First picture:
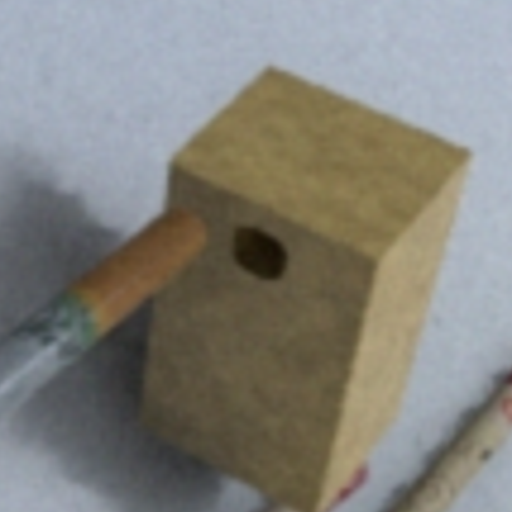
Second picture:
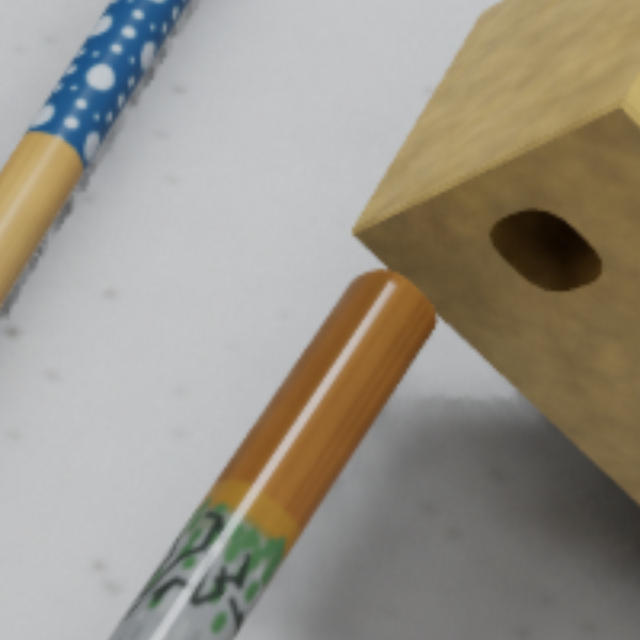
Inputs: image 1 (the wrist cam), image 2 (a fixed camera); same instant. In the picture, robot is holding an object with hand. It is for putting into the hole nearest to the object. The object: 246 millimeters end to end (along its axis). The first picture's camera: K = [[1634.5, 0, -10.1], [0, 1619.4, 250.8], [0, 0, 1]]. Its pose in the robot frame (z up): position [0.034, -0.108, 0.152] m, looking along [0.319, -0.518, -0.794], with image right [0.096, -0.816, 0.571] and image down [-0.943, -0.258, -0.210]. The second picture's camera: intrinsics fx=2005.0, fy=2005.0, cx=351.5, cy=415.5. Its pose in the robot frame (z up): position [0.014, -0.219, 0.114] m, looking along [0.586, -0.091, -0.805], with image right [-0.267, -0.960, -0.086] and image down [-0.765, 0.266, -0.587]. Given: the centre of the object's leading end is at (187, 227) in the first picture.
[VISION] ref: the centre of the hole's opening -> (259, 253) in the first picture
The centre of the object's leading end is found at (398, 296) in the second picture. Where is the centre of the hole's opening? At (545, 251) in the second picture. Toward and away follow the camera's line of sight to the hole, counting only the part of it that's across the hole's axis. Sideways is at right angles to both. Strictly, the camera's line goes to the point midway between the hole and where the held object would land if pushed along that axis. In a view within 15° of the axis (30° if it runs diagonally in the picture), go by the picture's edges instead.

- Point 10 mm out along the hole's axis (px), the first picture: (219, 295)
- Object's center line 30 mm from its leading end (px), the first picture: (40, 347)
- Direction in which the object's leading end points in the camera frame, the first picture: [0.66, -0.49, 0.57]
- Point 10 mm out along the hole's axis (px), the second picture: (493, 350)
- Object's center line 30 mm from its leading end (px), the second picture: (187, 614)
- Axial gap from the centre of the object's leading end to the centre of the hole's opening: 6.7 mm
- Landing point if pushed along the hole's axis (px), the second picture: (434, 232)
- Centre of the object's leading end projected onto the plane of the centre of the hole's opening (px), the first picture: (214, 200)
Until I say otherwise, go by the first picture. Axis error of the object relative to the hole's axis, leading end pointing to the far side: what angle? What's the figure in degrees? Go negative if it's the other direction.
0.2
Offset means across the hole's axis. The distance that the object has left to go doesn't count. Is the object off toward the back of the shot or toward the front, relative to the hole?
Toward the front
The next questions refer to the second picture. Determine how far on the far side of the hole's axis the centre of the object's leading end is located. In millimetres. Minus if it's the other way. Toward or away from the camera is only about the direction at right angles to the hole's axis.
4.6
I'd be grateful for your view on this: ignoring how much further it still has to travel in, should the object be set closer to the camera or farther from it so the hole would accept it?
closer
